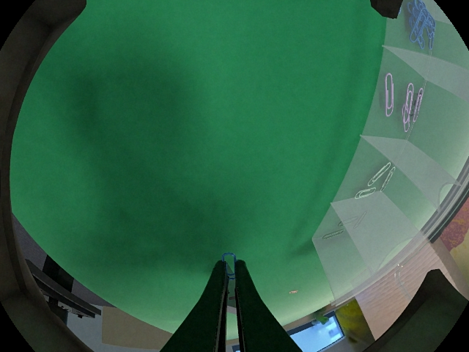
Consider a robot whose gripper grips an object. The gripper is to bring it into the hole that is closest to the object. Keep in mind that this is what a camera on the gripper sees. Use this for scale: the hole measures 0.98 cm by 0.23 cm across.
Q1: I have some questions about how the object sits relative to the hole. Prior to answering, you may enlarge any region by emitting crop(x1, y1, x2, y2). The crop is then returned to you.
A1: crop(190, 220, 290, 320)
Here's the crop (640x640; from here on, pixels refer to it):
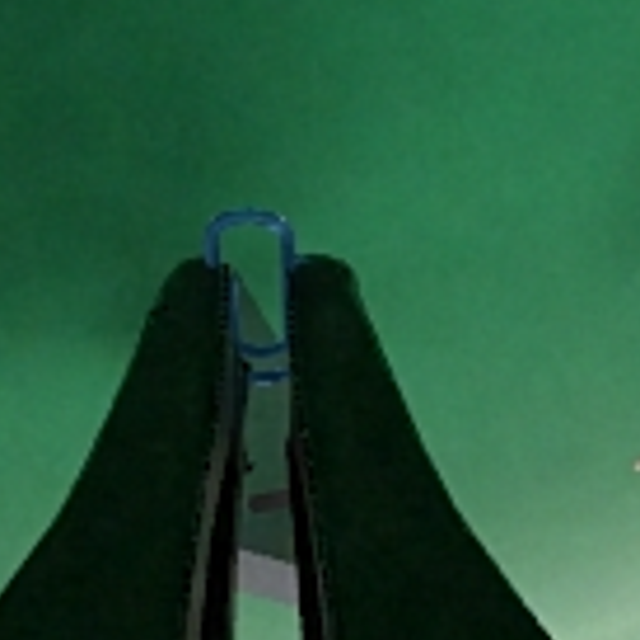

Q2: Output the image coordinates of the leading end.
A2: x=263, y=380

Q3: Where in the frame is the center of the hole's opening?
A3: x=290, y=497

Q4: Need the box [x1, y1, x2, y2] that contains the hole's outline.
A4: [248, 481, 332, 512]

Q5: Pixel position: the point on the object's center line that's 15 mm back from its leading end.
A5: x=259, y=300

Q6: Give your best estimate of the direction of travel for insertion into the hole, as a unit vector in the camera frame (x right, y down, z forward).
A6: [-0.02, 0.79, 0.61]

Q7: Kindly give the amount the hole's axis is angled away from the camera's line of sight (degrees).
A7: 15

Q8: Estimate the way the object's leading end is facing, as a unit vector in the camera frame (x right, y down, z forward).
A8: [0.01, 0.87, 0.49]

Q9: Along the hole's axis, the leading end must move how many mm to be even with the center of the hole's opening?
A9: Unclear when looking along the axis: roughly 16 to 32 mm. A side view would help.

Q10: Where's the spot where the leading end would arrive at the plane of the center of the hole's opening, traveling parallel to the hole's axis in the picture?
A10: x=263, y=459

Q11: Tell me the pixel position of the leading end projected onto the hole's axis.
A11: x=296, y=426

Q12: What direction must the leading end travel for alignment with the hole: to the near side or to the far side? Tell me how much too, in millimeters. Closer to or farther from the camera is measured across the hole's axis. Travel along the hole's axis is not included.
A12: 4.7 mm to the near side

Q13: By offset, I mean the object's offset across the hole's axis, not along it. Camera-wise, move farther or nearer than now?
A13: Nearer

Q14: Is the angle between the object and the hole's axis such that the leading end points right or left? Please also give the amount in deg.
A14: 2° right

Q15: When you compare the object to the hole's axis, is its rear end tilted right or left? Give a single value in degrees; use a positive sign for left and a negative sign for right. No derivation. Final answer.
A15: +2

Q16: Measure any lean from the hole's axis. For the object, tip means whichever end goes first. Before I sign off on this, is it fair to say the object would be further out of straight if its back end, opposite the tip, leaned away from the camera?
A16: Yes

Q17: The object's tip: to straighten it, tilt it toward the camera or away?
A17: Away, by 8°.

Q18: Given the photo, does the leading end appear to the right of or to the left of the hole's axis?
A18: left

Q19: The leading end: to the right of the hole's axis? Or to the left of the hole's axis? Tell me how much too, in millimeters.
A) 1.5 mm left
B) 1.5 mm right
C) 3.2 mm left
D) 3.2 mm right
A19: C

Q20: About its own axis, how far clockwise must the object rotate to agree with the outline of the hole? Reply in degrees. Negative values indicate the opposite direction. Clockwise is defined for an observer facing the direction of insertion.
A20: -12

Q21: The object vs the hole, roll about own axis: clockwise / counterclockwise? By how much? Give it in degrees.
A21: 12° clockwise
